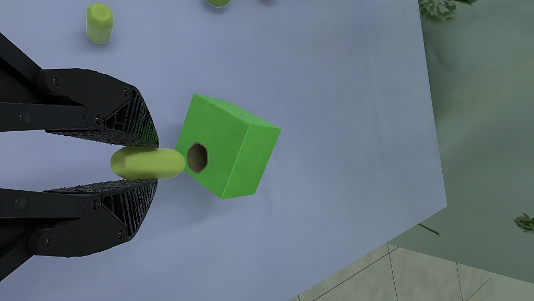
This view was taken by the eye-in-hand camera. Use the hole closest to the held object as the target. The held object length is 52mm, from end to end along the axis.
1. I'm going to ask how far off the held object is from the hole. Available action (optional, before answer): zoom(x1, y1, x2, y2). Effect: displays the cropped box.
zoom(60, 90, 240, 270)
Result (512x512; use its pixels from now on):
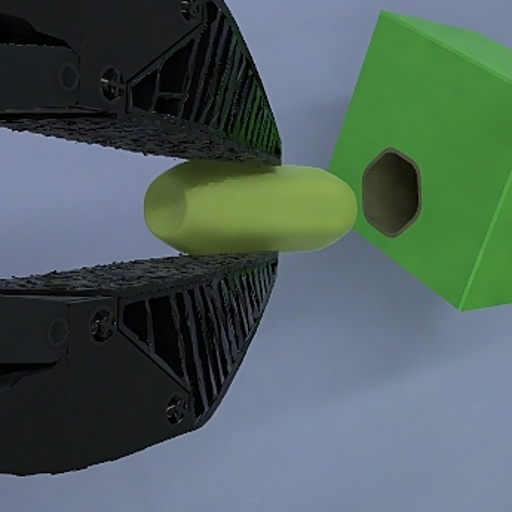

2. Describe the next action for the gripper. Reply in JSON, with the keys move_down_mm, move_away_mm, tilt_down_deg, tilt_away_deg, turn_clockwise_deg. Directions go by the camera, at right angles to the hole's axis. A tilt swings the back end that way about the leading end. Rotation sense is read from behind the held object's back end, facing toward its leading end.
{"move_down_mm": -4.4, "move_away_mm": 7.3, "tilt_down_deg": 1, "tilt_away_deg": 10, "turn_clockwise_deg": 0}
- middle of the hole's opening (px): (390, 192)
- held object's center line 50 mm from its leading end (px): (174, 206)
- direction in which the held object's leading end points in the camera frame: [0.40, 0.05, 0.92]
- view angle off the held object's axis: 40 deg
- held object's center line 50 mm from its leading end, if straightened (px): (146, 212)
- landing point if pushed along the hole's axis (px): (409, 207)
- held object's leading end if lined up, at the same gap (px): (318, 192)
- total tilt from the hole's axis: 10 deg
